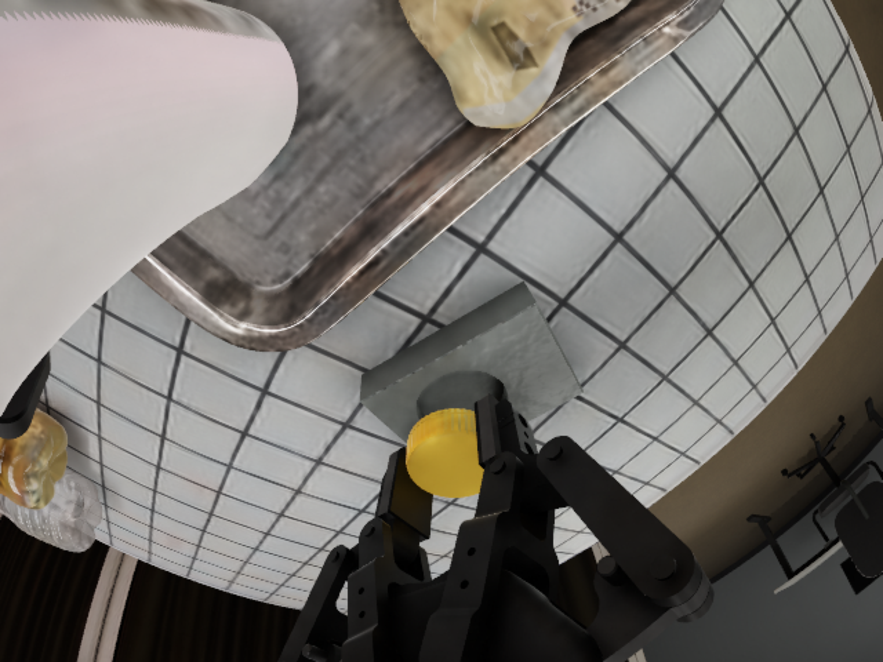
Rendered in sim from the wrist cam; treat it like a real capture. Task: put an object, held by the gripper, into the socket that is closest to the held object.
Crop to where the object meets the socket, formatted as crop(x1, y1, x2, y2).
crop(350, 300, 540, 490)
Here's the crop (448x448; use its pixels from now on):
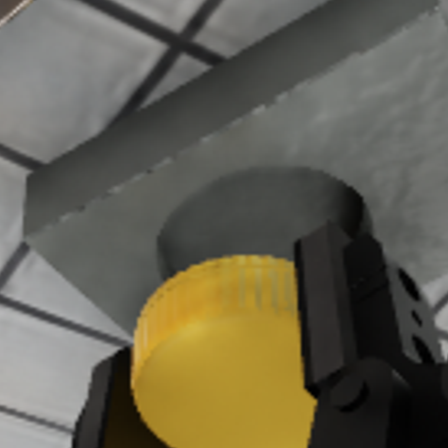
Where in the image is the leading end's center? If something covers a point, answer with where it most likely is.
[248, 343]
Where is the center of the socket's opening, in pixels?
[266, 250]
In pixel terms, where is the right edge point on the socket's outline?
[374, 229]
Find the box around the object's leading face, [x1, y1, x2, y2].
[135, 254, 360, 419]
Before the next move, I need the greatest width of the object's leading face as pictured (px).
225 px
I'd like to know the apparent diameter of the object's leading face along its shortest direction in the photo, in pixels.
165 px
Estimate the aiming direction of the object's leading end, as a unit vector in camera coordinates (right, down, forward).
[0.02, -0.44, 0.90]
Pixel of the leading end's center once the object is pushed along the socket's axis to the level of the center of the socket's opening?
[235, 266]
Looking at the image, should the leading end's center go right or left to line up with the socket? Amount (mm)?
Right, 6 mm
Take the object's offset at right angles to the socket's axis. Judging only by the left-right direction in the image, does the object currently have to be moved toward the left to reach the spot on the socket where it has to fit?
No
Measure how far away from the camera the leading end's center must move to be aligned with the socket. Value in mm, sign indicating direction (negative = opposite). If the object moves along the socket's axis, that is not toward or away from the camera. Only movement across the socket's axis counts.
-3
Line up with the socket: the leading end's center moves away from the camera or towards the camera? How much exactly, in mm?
Towards, 3 mm
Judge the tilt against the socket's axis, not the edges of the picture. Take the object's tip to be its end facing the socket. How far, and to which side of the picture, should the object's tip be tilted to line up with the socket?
6° to the left
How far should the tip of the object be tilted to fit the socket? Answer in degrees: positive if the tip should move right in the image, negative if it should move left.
-6°
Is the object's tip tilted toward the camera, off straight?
No.
